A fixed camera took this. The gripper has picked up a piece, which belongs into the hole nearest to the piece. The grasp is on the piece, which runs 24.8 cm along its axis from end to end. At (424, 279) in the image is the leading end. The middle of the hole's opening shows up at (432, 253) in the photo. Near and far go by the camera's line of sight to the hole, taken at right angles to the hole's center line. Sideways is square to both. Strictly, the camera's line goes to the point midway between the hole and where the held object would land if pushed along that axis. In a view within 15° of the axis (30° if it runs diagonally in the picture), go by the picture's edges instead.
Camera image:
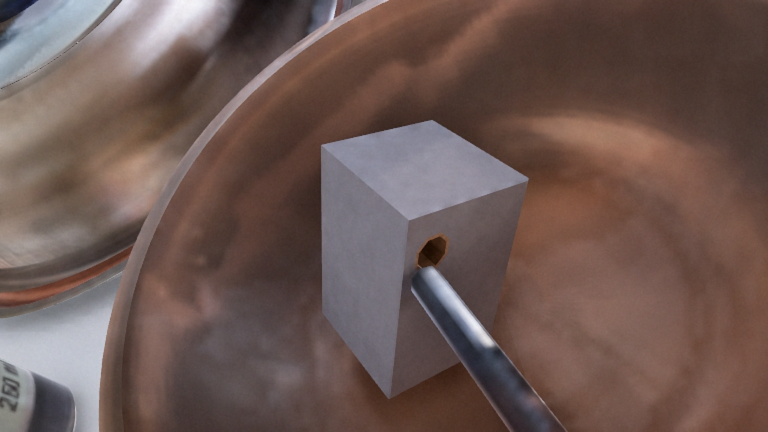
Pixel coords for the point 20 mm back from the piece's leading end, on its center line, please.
(463, 331)

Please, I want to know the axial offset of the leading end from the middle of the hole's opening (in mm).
1.5

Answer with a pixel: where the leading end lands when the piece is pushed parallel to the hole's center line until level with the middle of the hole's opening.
(420, 276)

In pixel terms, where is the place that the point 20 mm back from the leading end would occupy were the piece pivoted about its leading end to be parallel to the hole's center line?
(480, 333)

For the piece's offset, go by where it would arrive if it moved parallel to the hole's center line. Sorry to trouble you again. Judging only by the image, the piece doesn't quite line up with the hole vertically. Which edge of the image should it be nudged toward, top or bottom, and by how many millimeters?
Top, 5.8 mm

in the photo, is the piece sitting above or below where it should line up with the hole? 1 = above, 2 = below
2

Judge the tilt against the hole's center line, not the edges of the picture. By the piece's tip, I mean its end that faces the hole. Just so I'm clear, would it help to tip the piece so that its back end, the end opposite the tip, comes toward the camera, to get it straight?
No

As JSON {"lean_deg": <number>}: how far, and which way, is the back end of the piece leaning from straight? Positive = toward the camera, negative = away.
{"lean_deg": 13.8}

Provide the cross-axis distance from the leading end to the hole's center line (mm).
6.5
